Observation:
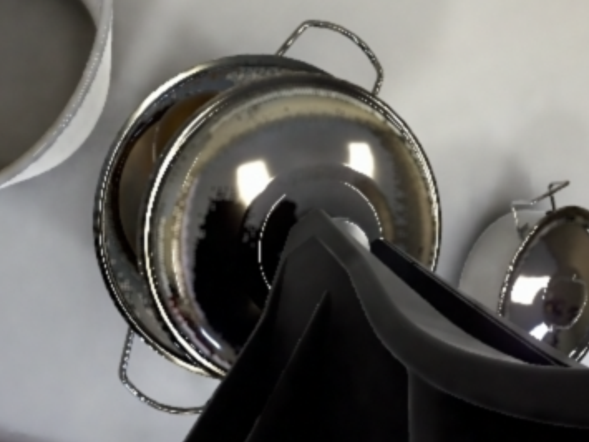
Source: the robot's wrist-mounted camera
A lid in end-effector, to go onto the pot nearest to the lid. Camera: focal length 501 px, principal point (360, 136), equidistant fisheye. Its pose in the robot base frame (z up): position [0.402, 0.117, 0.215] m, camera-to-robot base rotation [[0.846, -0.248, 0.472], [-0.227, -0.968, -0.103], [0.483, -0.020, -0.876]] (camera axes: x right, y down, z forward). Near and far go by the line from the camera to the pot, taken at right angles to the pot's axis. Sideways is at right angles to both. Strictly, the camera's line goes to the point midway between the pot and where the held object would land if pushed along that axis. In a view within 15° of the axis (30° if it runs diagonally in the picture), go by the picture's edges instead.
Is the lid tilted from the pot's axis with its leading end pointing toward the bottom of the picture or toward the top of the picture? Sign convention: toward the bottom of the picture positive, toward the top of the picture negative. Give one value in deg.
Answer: 0

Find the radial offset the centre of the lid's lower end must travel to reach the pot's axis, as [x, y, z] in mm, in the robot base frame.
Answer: [-9.5, 7.5, 0.0]

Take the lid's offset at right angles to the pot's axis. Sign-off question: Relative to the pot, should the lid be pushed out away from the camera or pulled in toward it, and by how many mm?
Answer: In toward the camera, 12.1 mm

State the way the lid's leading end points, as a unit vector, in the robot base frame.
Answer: [0.01, 0.00, -1.00]

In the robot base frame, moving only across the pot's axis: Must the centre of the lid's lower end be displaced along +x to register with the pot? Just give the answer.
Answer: No

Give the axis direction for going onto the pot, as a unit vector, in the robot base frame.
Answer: [0.00, 0.00, -1.00]
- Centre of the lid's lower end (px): (306, 240)
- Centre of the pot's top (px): (266, 225)
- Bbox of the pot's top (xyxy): [95, 55, 406, 381]
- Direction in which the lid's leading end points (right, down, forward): [-0.48, 0.02, 0.88]
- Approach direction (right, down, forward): [-0.48, 0.02, 0.88]
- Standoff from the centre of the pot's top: 2.8 mm
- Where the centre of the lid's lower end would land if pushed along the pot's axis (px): (302, 239)
